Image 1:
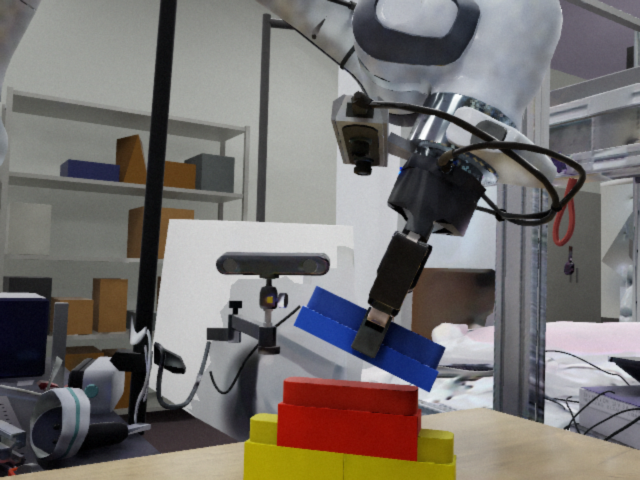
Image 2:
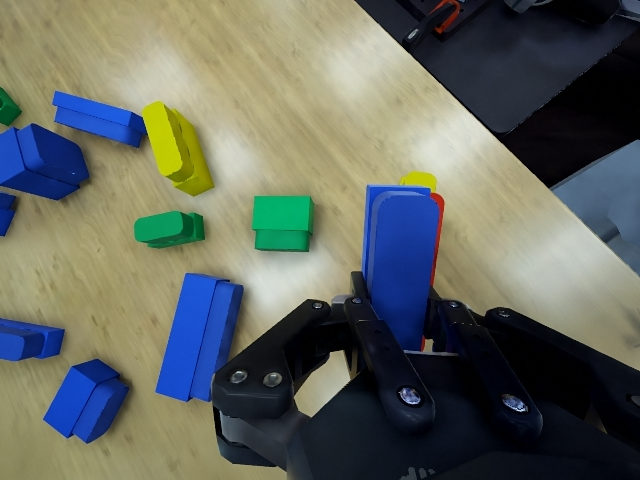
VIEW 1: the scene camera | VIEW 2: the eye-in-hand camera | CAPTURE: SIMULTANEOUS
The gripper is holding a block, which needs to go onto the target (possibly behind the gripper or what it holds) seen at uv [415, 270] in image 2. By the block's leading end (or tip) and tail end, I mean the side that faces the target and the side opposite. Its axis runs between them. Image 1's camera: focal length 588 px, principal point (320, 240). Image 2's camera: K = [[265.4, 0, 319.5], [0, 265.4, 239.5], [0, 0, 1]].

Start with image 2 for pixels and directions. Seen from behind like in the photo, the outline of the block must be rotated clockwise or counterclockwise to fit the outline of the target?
clockwise

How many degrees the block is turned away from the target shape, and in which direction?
8° counterclockwise

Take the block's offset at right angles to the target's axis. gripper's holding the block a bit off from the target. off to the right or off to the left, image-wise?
to the left

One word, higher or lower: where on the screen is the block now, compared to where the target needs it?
lower

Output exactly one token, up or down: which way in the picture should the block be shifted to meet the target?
up

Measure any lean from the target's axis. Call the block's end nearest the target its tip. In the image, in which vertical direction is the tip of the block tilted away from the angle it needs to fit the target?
Up

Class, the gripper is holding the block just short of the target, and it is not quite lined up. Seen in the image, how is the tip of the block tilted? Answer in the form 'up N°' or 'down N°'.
up 24°

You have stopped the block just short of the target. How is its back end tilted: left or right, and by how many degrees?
Right, 3°
